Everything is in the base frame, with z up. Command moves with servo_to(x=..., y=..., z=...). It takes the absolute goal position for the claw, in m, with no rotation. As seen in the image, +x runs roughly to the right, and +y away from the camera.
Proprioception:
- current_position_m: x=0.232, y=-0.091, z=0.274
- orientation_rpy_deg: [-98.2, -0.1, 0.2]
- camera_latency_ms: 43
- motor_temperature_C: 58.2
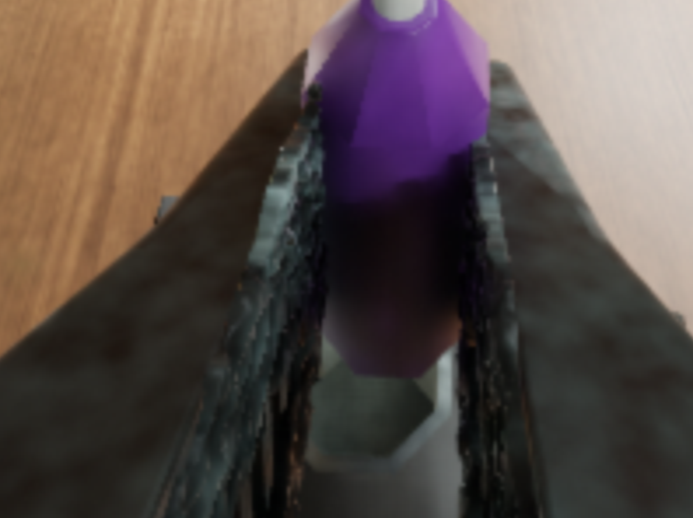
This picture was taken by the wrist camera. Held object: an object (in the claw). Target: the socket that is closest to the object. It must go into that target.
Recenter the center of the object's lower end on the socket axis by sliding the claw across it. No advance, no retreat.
servo_to(x=0.229, y=-0.093, z=0.274)

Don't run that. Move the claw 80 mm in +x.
servo_to(x=0.312, y=-0.091, z=0.274)

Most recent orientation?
[-98.2, -0.1, 0.2]
